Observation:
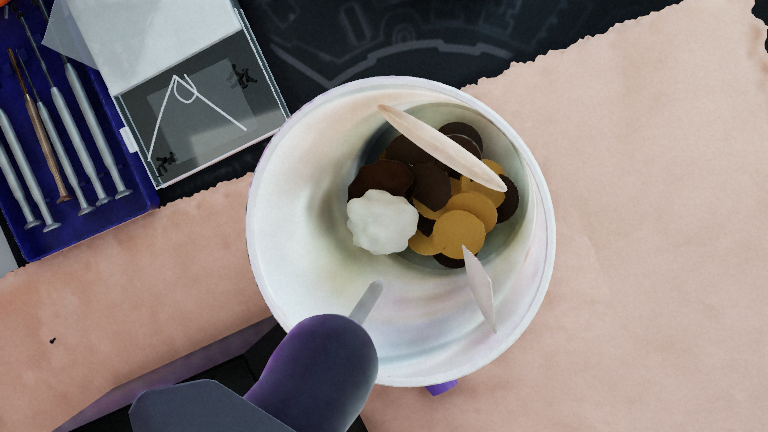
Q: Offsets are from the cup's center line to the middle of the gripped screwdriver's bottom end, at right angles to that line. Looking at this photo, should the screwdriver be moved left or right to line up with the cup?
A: It should be moved right.

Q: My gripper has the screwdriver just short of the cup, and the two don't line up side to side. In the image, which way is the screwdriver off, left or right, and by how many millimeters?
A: Left, 1.0 mm

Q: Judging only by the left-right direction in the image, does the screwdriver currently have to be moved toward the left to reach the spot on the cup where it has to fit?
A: No

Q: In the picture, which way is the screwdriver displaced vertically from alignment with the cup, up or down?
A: Down

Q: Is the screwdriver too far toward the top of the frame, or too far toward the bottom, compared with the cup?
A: Too far toward the bottom

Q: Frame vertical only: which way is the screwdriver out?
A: Toward the bottom

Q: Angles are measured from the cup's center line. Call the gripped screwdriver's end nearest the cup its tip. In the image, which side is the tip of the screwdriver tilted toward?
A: Left

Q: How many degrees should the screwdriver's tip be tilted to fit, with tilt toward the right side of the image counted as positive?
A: 2°

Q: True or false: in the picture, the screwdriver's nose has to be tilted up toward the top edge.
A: False
